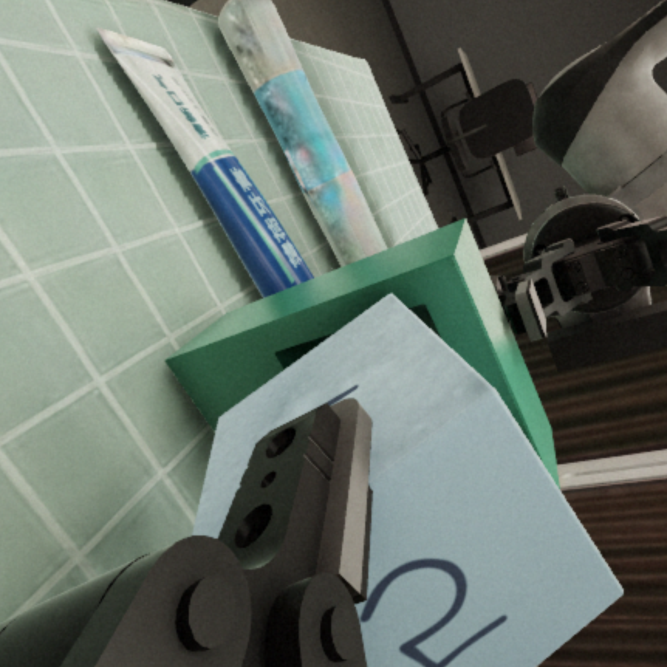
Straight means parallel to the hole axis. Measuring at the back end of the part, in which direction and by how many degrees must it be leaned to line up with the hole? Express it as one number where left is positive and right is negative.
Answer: +24°
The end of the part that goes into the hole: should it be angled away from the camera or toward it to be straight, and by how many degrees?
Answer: Toward the camera, 20°
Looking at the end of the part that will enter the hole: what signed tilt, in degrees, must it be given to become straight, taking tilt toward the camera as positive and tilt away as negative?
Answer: 20°
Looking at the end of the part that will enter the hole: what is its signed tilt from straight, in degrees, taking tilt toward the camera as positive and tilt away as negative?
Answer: -20°
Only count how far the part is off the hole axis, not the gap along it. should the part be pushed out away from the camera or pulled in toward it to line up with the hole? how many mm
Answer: pushed out away from the camera, 8 mm
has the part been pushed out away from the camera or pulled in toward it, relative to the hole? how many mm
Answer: pulled in toward the camera, 8 mm
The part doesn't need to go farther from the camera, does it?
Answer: Yes, it does.
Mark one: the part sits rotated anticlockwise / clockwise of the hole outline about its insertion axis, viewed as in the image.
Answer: anticlockwise
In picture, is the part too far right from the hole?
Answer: No
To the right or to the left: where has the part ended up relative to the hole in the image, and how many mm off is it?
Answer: To the left, 3 mm
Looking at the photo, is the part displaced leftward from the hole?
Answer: Yes
